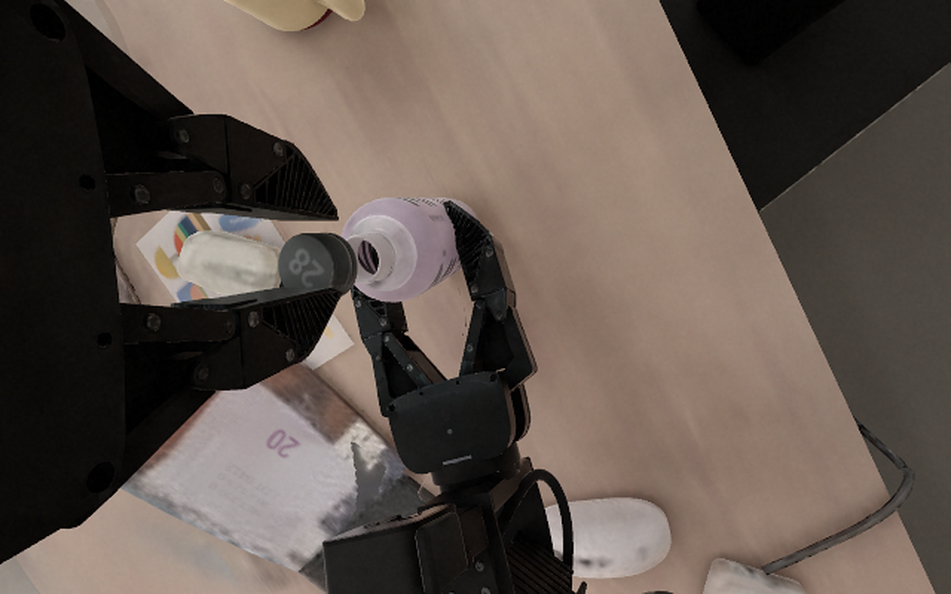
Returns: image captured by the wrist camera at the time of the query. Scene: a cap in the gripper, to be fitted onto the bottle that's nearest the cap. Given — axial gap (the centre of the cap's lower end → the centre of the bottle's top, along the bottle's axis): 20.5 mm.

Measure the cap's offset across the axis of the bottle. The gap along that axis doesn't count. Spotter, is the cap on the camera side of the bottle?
No
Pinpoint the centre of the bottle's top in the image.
(359, 260)
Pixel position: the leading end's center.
(329, 266)
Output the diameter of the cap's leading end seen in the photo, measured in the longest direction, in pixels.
66
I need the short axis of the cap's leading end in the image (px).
56
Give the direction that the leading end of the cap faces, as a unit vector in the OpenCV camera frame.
[0.30, -0.11, 0.95]
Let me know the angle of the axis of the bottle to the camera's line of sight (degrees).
28.2
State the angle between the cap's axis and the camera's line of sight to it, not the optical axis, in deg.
36.3
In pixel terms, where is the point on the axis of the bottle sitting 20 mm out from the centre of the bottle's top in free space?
(338, 265)
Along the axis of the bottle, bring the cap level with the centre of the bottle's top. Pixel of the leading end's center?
(351, 260)
